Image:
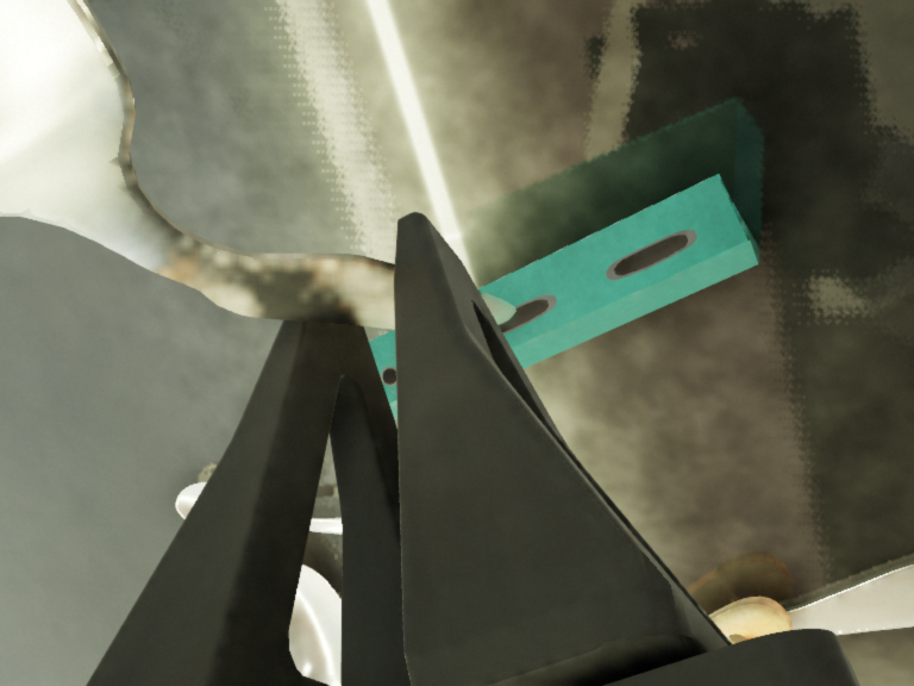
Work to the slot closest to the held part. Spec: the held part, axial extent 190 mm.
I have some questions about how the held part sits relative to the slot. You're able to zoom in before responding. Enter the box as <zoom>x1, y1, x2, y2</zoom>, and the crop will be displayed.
<zoom>440, 270, 580, 410</zoom>
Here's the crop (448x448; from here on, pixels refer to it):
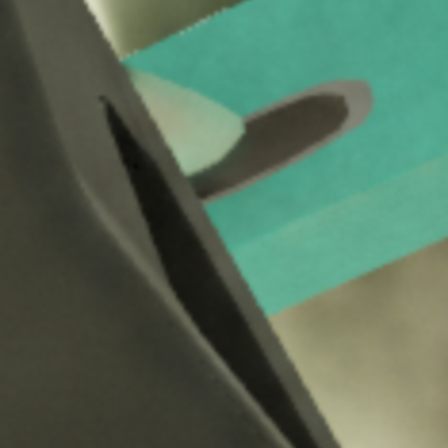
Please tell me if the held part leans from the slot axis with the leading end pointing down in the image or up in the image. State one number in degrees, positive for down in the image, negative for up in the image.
0
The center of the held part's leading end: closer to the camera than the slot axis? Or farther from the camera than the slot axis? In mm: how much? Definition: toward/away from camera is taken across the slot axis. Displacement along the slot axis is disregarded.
0 mm
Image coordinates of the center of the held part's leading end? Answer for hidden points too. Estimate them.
[183, 169]
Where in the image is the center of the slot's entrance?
[239, 155]
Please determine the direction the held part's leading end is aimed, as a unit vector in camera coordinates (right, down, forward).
[0.33, 0.05, 0.94]
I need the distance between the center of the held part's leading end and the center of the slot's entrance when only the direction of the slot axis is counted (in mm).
10
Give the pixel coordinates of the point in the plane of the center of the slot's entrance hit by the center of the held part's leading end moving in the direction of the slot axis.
[229, 180]
